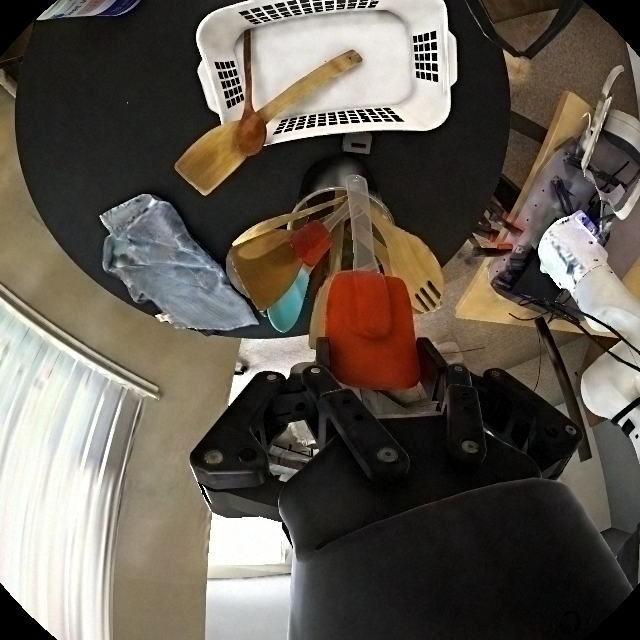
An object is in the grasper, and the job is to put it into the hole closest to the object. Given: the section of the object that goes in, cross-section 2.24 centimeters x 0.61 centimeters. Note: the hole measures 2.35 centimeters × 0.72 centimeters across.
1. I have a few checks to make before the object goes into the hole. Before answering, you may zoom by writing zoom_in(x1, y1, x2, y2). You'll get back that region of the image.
zoom_in(290, 130, 400, 240)
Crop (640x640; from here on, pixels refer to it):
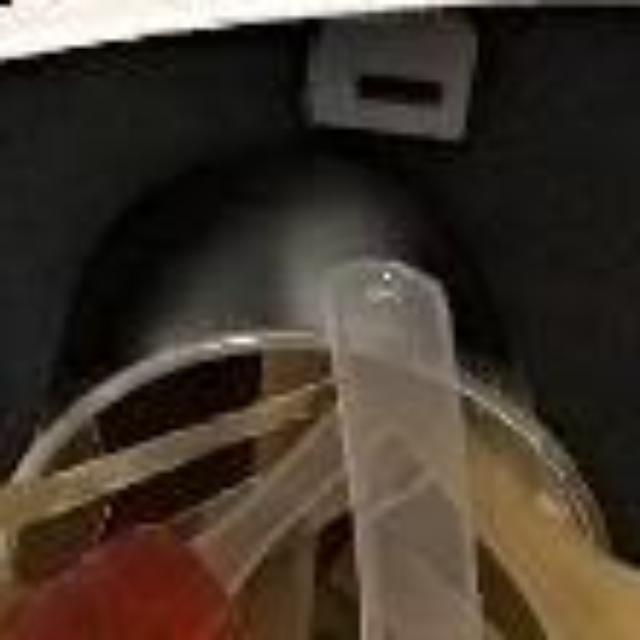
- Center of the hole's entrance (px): [399, 91]
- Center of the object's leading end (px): [378, 267]
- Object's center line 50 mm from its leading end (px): [396, 385]
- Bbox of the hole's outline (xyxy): [355, 74, 442, 106]
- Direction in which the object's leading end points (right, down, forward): [0.04, -0.80, 0.59]
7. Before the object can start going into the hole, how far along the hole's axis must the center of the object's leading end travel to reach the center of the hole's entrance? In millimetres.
Unclear from this far: about 100 to 148 mm. A closer look would help.
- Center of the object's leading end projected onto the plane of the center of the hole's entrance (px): [337, 93]
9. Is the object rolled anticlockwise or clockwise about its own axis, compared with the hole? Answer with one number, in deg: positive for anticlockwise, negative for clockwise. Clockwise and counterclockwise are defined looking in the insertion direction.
-0.1
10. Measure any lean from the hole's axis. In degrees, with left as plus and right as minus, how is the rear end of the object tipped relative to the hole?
+1.7°
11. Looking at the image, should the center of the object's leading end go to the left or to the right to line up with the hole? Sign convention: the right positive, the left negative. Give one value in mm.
16.0
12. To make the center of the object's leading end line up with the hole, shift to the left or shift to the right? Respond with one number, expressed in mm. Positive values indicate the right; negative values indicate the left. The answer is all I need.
16.0
